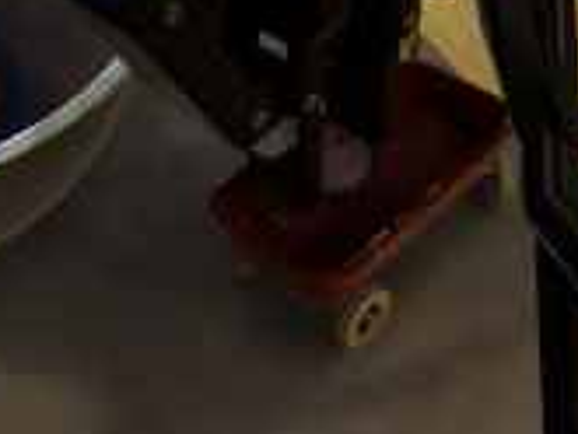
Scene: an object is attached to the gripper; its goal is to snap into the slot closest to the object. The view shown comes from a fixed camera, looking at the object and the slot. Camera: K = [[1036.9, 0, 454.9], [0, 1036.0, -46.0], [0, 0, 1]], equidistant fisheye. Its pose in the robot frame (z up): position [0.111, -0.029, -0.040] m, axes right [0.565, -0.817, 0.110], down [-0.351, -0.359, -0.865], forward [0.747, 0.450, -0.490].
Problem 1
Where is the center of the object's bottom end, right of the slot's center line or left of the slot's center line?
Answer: left

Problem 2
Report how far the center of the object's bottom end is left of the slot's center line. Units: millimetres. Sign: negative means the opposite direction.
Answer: 15

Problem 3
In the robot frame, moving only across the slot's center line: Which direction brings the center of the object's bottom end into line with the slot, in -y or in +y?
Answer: -y

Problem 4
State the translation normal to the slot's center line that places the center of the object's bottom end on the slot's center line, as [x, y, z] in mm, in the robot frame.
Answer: [17.6, -5.1, 0.0]

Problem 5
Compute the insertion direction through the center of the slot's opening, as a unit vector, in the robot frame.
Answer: [0.00, 0.00, -1.00]

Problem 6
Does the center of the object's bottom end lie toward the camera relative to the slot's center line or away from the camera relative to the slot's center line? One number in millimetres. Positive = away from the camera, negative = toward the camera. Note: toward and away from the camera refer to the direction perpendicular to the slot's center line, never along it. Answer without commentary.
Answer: -11

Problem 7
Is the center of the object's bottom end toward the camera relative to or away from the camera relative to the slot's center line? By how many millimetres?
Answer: toward, 11 mm

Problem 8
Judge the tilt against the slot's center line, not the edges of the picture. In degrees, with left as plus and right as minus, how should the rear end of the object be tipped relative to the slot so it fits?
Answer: -4°

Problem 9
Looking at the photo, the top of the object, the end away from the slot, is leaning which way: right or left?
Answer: left

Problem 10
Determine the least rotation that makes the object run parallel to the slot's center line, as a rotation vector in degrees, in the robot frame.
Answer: [1, 6, 0]

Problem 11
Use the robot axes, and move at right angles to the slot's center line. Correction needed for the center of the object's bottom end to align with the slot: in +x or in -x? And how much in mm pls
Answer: +x, 18 mm

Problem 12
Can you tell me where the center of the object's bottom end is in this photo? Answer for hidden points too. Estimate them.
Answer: [323, 158]

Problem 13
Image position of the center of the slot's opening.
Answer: [373, 154]

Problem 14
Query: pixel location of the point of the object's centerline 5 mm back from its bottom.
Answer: [322, 146]

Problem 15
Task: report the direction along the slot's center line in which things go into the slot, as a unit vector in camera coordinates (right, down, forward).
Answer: [-0.11, 0.86, 0.49]

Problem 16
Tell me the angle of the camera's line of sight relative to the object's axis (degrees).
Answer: 45°

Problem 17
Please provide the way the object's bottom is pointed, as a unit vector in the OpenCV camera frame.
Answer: [-0.05, 0.83, 0.56]

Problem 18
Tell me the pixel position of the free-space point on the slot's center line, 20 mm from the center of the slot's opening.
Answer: [378, 101]

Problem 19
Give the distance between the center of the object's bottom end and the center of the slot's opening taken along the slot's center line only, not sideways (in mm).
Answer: 6 mm

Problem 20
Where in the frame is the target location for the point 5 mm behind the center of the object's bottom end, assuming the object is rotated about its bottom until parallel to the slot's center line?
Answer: [323, 145]

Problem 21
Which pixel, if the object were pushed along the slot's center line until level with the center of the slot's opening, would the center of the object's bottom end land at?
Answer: [322, 175]
